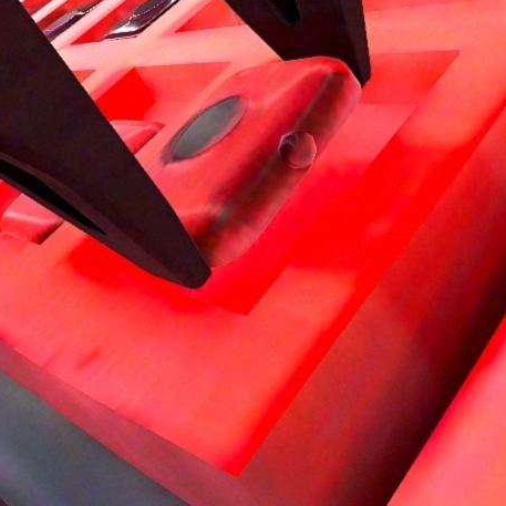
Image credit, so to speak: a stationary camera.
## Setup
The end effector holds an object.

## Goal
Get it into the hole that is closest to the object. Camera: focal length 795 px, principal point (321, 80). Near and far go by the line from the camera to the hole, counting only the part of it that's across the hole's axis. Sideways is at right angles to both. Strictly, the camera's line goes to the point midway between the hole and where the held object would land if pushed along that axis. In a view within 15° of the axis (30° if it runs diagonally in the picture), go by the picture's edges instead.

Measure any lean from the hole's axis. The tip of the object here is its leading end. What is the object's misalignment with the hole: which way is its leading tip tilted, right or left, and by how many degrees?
Right, 4.9 degrees
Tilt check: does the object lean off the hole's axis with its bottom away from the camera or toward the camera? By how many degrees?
Toward, 2.1°
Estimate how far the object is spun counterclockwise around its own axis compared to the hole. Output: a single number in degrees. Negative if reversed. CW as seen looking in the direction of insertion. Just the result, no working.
1.0
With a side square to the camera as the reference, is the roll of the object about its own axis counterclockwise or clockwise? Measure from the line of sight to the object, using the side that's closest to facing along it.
Counterclockwise
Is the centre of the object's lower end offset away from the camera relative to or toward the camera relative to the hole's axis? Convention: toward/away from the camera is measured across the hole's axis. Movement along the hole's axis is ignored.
Toward
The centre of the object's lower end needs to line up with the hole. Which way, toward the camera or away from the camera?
Away
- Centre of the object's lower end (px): (247, 171)
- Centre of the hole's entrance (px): (274, 157)
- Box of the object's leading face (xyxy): [120, 83, 379, 279]
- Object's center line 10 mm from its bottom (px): (212, 129)
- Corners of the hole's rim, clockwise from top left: (291, 57), (464, 49), (247, 319), (88, 262)
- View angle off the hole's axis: 62.8°
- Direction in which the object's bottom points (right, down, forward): [0.54, 0.74, 0.39]
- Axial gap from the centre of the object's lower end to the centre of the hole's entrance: 4.0 mm
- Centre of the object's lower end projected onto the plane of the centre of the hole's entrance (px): (259, 188)
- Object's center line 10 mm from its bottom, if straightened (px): (217, 126)
